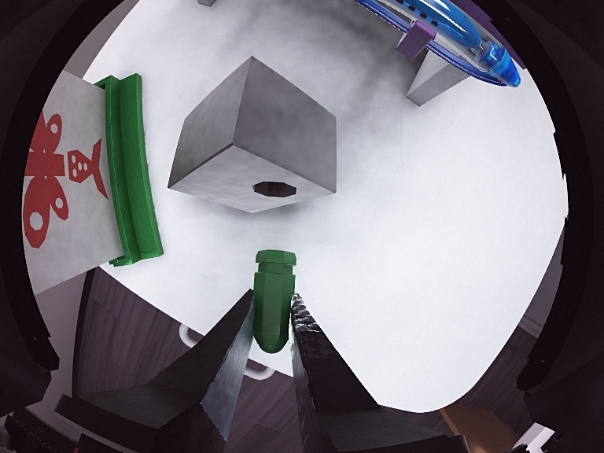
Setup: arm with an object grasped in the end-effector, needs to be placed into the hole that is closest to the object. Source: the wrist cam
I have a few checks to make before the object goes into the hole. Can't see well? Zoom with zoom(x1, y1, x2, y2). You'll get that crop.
zoom(120, 90, 400, 370)
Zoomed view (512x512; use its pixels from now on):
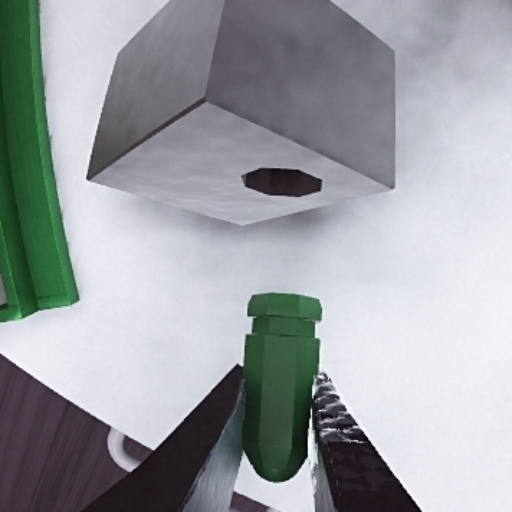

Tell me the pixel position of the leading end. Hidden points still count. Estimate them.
(286, 297)

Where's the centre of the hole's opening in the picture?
(282, 183)

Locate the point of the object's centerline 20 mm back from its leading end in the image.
(280, 382)

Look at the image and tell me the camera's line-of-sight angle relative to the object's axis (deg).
82.4

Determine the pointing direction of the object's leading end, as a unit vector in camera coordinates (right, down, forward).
[0.05, -0.97, 0.24]

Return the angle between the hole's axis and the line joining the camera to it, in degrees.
69.8

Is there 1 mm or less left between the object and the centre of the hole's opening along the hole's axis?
No

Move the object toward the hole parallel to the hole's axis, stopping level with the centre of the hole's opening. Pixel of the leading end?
(293, 196)

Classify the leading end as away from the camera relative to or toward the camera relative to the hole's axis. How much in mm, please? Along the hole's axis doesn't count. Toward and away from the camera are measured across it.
9 mm away

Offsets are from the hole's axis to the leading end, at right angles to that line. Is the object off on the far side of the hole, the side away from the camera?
Yes

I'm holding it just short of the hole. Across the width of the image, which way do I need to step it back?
To the left.

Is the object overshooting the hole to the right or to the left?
right
